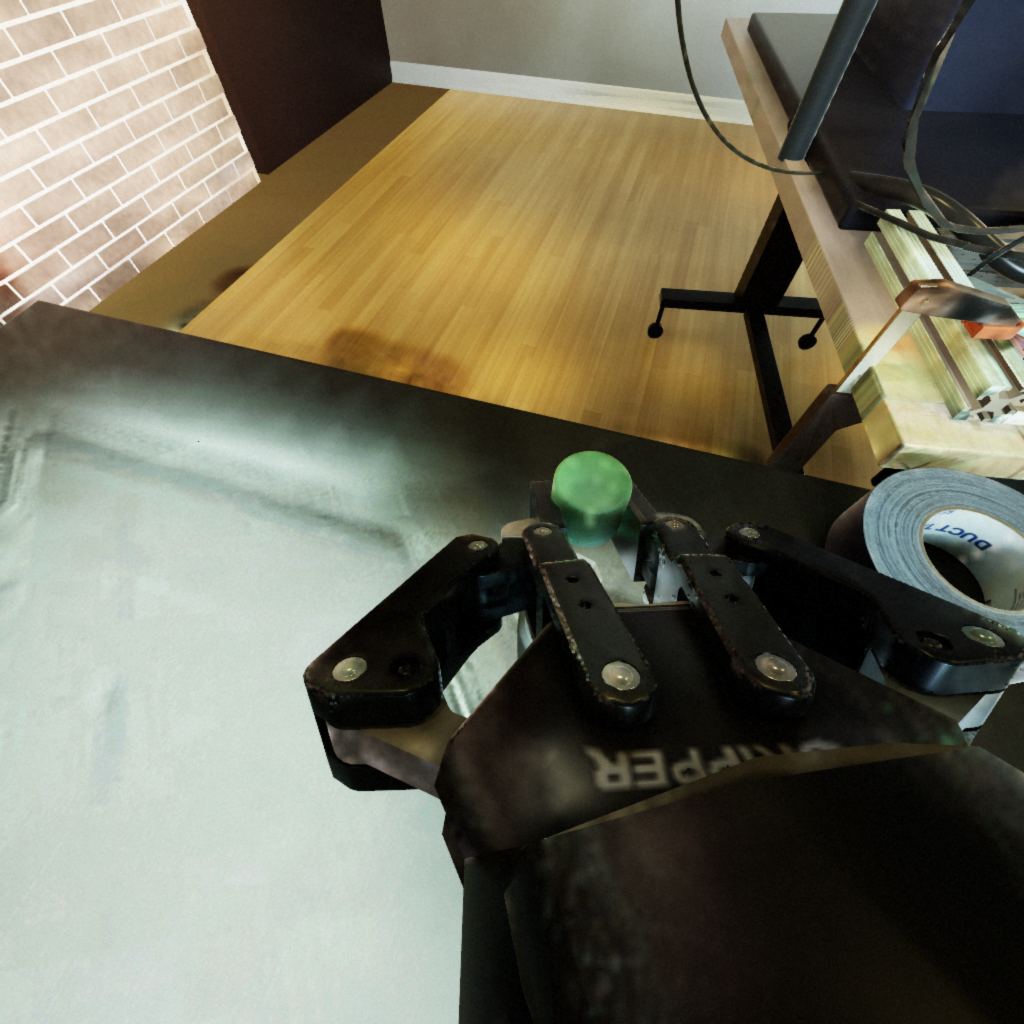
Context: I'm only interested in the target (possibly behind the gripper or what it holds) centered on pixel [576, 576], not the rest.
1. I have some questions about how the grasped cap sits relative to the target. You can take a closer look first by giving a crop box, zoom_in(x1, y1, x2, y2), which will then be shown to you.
zoom_in(470, 450, 660, 640)
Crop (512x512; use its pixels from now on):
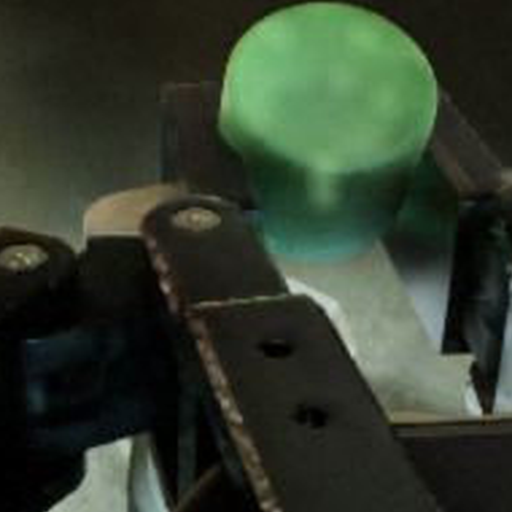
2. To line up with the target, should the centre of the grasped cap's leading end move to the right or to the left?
Right
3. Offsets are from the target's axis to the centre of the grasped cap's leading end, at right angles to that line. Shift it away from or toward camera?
Toward
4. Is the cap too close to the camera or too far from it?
Too far
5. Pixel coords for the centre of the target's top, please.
(286, 340)
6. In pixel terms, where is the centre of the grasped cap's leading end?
(306, 180)
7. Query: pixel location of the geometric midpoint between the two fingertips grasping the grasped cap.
(291, 145)
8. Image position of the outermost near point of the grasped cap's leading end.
(283, 259)
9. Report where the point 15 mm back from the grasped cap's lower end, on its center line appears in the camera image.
(323, 117)
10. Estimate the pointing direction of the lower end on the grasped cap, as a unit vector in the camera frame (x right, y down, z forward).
[0.00, 0.52, 0.85]
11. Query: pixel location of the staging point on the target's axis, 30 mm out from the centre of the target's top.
(314, 249)
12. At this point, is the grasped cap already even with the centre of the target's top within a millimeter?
No
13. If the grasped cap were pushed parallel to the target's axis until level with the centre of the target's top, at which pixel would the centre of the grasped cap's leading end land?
(280, 278)
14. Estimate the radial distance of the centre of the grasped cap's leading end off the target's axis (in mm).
10.3
